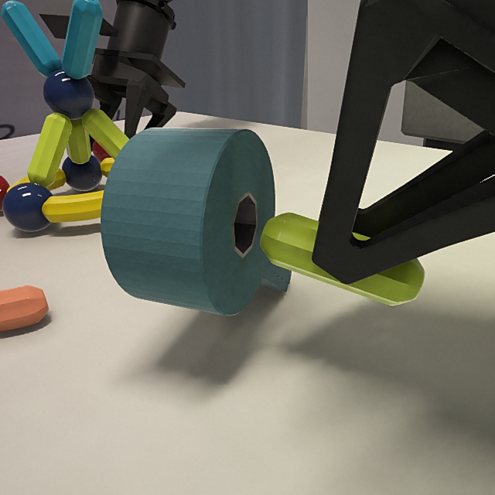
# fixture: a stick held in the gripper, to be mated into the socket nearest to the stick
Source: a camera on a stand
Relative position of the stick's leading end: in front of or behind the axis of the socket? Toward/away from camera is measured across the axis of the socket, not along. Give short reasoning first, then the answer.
Leading end at (265, 232), socket at (245, 224)
Gap along the axis ≈ 6.6 mm
Pushed straight in, it lands at (248, 230)
Its miss has a component of 2.9 px away from the viewer
Scale that way ≈ 1.04 px/mm
Offset = 2.9 / 1.04 = 2.8 mm
So: Behind
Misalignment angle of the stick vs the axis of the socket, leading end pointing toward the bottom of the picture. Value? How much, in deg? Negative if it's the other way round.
-12
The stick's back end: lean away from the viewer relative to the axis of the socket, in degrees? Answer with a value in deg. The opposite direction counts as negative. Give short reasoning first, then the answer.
If it were straight, the stick would be seen about 71° from end-on
It's seen about 79° from end-on
Its back end leans 79 - 71 = 8° away from the viewer, so its leading end points toward the viewer
So: 8
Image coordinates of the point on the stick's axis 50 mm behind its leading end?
(405, 280)
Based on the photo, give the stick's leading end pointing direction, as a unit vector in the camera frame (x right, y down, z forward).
[-0.92, -0.32, 0.22]
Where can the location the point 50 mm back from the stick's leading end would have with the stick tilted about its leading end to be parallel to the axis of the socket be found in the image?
(414, 249)
